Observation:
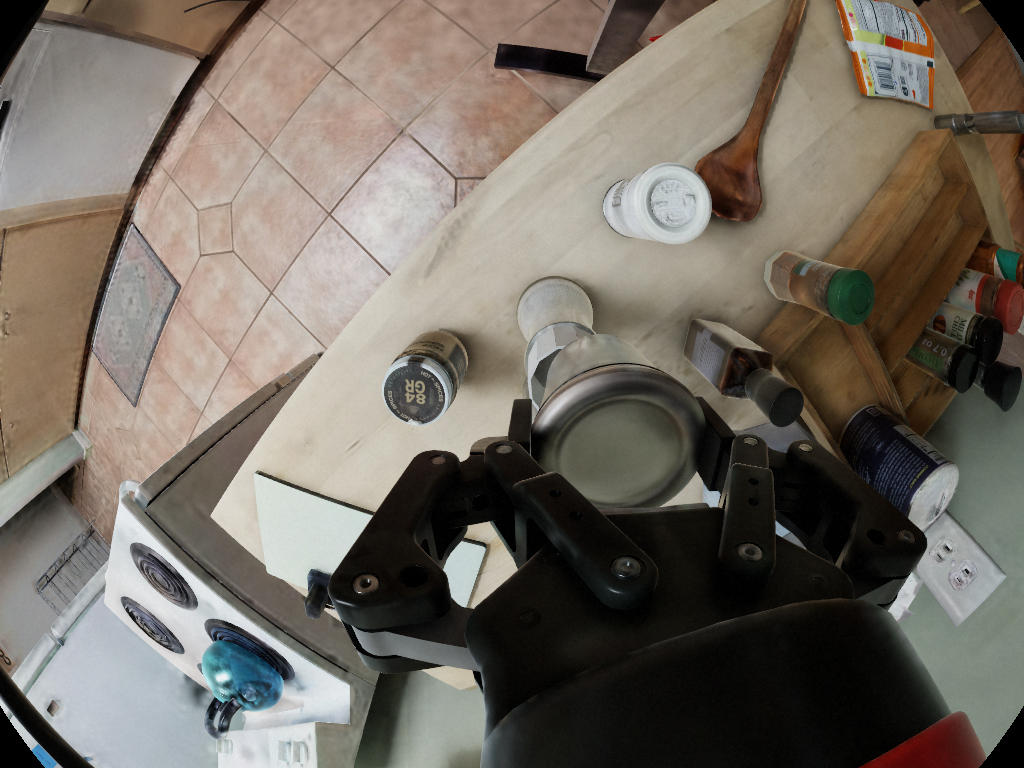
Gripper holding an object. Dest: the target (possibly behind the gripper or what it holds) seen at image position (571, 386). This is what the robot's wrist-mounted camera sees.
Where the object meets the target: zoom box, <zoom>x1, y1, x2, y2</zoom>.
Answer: <zoom>470, 300, 700, 530</zoom>
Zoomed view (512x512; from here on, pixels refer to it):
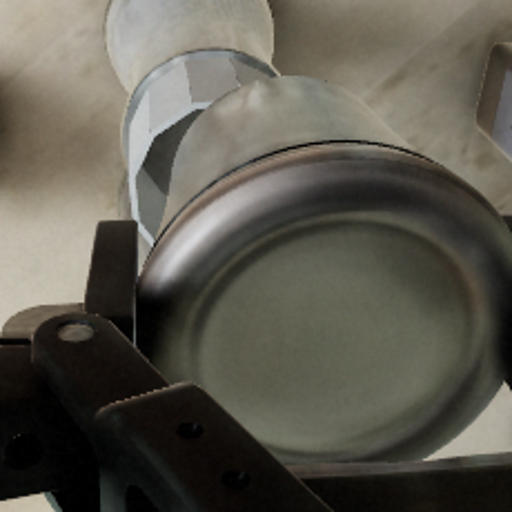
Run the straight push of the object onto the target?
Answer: No. Swing the object's rear end 3 degrees toward the camera, pivoting on its leading end. Move the object 12.9 mm left and 1.1 mm away from the camera. Then push it straight on.
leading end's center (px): [284, 183]
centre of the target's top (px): [225, 191]
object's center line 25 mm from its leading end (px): [303, 239]
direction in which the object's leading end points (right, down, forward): [0.05, -0.43, 0.90]
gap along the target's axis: 7.6 mm
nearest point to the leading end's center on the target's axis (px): [228, 205]
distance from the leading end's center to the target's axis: 12.9 mm
